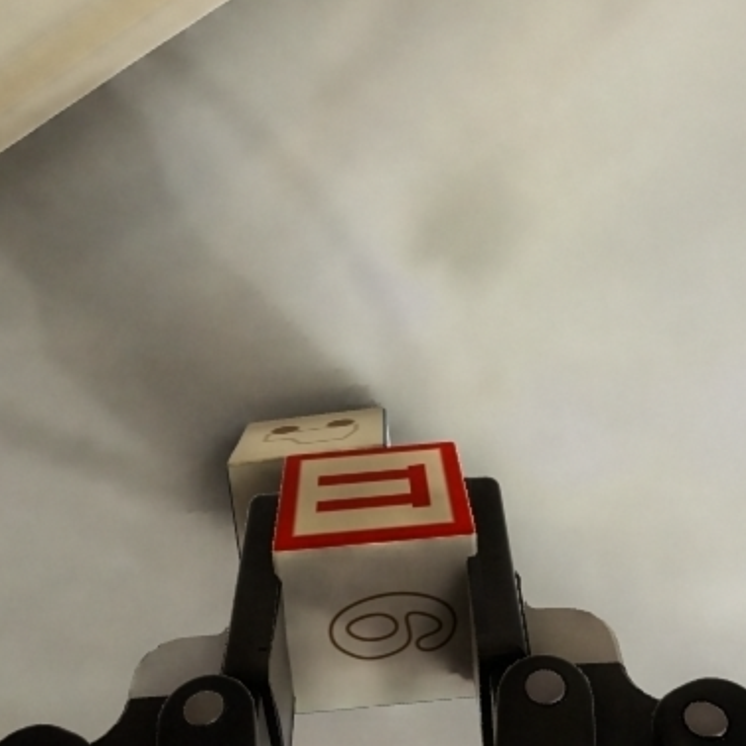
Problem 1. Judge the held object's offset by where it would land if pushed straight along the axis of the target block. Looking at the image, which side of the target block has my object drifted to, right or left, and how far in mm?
Right, 10.8 mm
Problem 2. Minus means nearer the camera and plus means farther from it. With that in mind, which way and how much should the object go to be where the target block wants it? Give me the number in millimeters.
+5.2 mm
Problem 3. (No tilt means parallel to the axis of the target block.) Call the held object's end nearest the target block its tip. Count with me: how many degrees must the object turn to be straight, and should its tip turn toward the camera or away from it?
10.6 degrees, away from the camera.
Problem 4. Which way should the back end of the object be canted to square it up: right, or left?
It should be canted left.
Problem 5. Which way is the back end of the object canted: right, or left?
It's canted right.
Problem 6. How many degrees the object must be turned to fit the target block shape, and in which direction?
2.6° counterclockwise
